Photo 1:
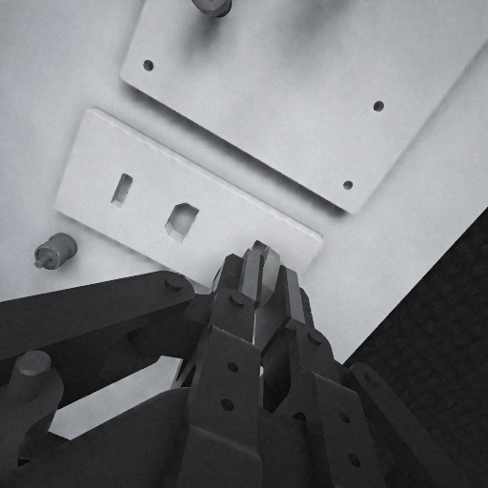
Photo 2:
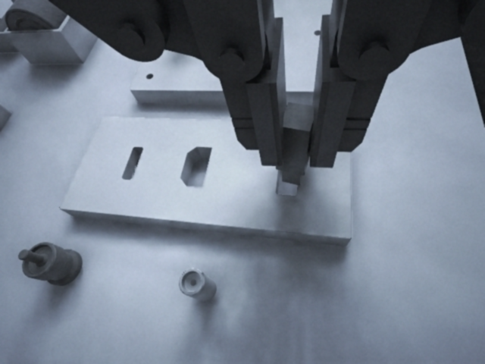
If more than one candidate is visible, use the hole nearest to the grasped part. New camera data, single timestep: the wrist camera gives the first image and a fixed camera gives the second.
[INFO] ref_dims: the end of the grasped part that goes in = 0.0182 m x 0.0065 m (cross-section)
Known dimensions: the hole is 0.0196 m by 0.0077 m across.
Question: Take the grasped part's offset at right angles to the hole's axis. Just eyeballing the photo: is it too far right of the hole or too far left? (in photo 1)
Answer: It's too far right.

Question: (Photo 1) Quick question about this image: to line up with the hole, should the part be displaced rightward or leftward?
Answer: It should be displaced leftward.

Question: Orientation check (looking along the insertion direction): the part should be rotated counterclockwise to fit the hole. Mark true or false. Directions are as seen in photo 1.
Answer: True

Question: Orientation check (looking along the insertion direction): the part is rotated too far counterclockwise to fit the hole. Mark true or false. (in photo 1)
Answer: False
